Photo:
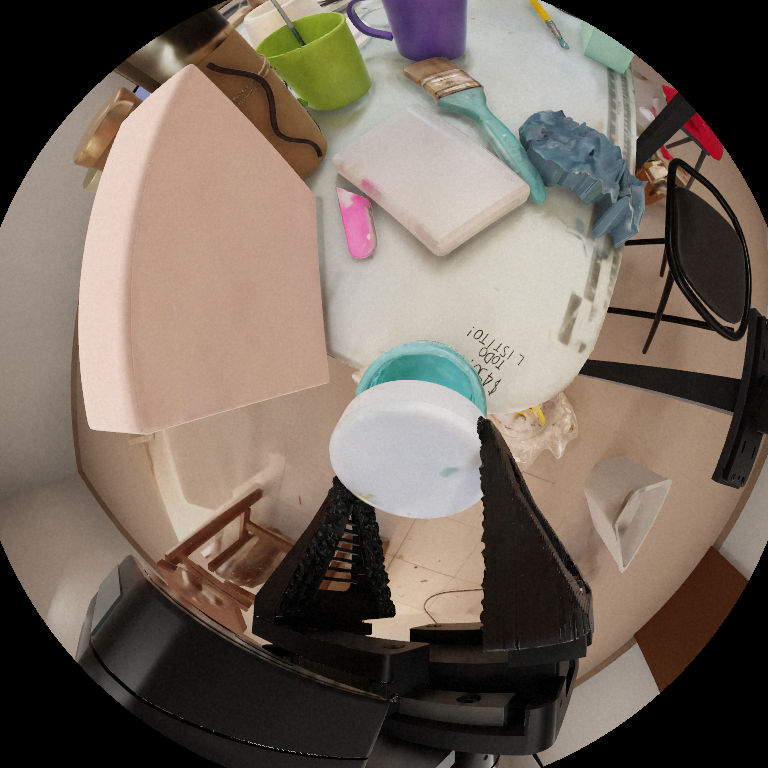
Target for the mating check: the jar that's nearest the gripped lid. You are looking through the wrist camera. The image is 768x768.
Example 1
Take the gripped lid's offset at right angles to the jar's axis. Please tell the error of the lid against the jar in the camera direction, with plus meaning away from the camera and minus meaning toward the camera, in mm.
+11.4 mm

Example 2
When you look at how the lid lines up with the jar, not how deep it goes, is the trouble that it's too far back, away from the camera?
Yes

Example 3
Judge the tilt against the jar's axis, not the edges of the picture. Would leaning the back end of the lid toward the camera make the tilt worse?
No

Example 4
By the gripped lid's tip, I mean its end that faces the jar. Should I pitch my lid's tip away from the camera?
Yes.
